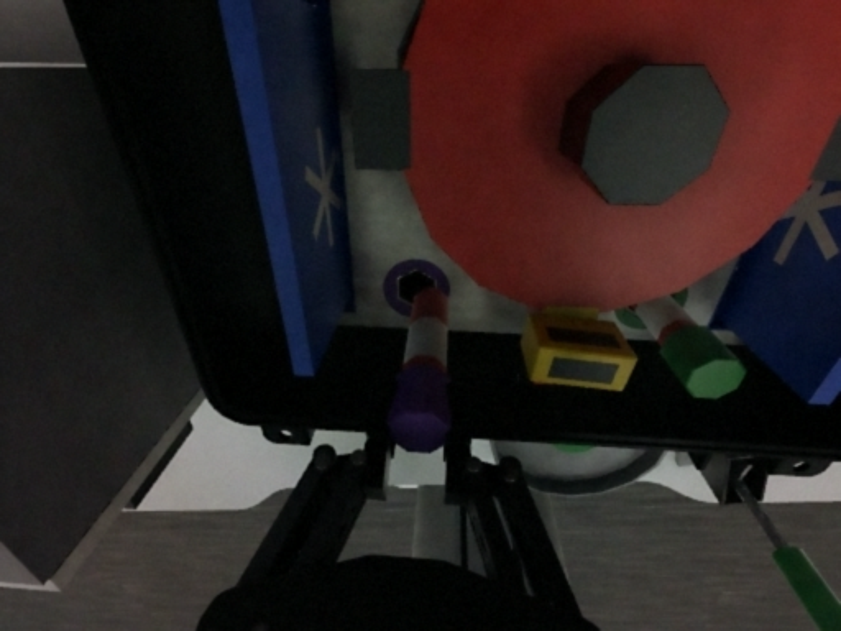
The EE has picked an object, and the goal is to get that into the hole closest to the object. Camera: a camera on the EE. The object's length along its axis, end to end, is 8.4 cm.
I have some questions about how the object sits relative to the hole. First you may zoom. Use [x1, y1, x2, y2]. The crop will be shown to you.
[350, 240, 520, 410]
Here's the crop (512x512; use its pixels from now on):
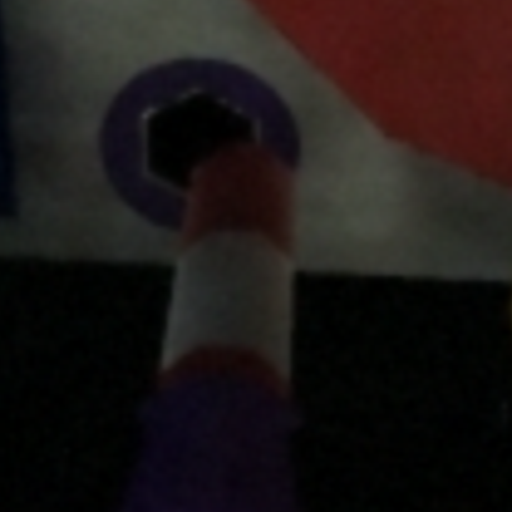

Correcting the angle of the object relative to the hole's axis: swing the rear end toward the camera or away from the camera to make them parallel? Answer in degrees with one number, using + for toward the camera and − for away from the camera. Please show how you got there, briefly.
If it were straight, the object would be seen about 29° from end-on
It's seen about 31° from end-on
Its rear end leans 31 - 29 = 2° away from the camera, so its leading end points toward the camera
Answer: 2

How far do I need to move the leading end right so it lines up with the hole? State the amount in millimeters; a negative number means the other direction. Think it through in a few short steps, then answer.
Leading end at (246,159), hole at (199,150)
Gap along the axis ≈ 5.7 mm
Pushed straight in, it lands at (247,143)
Its miss has a component of 47.3 px right
Scale that way ≈ 6.12 px/mm
Offset = 47.3 / 6.12 = 7.7 mm
Answer: -7.7

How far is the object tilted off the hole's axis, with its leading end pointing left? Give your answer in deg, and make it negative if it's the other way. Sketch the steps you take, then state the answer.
Leading end at (246,159)
50 mm back along its center line: (227,364)
If it were straight, that would be at (228,354)
The difference has a component of 0.1 px left
At about 8.07 px/mm, that's 0.1 / 8.07 = 0.0 mm
Its rear end leans asin(0.0 / 50) = 0° that way
Answer: 0

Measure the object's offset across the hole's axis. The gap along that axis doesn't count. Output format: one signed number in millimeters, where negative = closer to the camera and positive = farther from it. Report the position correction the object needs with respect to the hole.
2.5

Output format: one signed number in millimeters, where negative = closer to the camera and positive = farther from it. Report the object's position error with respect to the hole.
-2.5
